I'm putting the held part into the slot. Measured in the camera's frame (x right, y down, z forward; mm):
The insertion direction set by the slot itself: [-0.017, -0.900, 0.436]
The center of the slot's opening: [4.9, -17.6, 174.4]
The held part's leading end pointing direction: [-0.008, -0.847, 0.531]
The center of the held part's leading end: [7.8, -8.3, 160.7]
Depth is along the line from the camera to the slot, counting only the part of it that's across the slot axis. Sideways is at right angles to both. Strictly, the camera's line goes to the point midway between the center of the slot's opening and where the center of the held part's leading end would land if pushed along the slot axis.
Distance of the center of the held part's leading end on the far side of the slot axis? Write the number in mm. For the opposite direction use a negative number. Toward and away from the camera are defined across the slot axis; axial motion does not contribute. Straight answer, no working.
-8.1
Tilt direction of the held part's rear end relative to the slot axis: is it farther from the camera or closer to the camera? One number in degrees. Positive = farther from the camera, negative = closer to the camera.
-6
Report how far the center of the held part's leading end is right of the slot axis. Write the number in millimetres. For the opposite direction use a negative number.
+3.1
